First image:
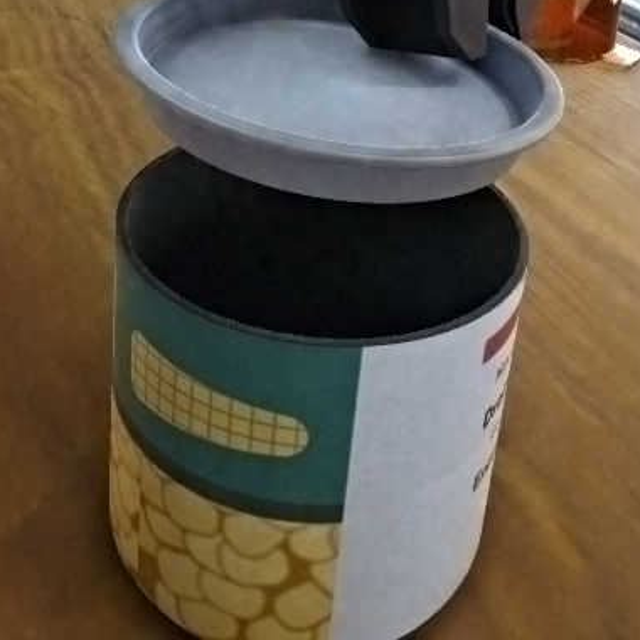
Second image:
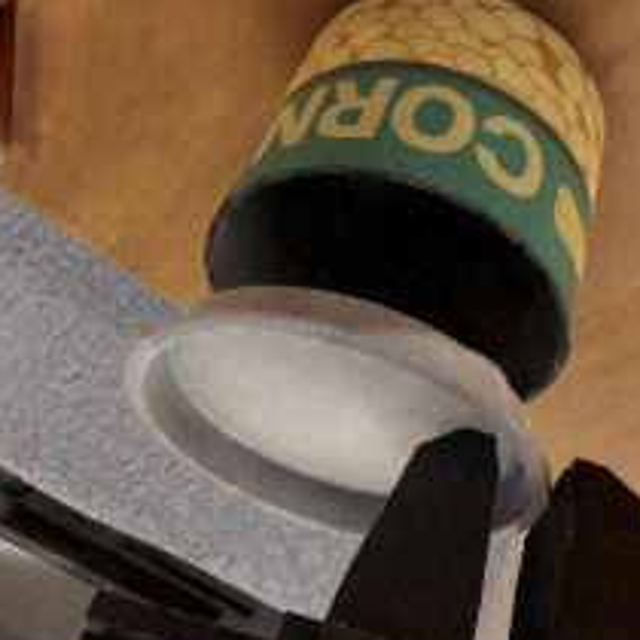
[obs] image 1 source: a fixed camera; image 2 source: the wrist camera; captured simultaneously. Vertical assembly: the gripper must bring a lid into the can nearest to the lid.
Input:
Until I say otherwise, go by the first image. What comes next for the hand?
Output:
Tilt the lid's tail end 4 degrees left, pivoting on its leading end. Then guide it straight in.
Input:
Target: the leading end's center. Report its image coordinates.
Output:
(334, 97)
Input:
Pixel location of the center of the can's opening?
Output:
(325, 210)
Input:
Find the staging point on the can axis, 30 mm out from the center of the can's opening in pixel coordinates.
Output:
(343, 33)
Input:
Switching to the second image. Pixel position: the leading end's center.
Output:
(346, 402)
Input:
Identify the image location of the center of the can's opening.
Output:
(381, 310)
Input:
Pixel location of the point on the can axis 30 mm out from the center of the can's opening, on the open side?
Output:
(327, 461)
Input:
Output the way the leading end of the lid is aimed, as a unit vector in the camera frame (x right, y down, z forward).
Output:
[0.25, -0.75, 0.62]
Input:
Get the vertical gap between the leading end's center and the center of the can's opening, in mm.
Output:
19.6 mm
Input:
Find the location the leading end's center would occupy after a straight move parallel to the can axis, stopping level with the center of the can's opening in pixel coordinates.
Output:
(380, 309)
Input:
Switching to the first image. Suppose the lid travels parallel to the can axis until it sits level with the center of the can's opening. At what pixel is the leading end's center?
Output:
(323, 210)
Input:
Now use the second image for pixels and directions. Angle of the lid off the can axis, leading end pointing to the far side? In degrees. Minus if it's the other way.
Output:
-4
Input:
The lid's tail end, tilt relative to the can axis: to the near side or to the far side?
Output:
far side
